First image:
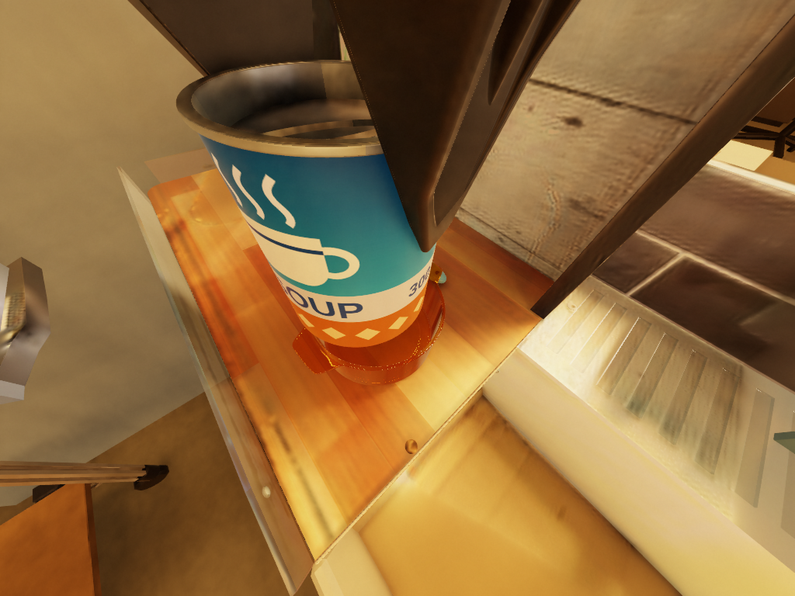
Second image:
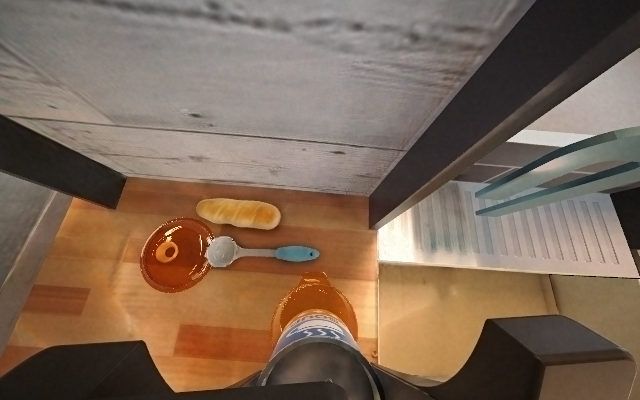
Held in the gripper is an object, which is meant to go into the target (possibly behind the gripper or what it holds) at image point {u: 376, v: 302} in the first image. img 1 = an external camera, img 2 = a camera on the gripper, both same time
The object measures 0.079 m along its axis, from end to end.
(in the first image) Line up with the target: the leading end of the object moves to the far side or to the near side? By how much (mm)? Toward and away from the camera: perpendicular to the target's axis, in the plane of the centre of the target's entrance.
Far side, 7 mm

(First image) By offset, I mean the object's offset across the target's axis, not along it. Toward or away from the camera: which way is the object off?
Toward the camera
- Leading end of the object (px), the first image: [360, 288]
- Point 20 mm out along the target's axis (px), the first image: [375, 281]
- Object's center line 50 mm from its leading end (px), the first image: [349, 198]
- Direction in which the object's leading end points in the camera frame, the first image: [-0.04, 0.60, 0.80]
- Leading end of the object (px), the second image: [315, 351]
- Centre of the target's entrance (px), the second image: [314, 329]
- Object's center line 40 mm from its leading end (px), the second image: [316, 376]
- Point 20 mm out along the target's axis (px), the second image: [314, 336]
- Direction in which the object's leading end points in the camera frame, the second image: [-0.04, 0.31, 0.95]
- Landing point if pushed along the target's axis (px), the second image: [315, 341]
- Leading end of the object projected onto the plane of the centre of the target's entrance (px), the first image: [364, 313]
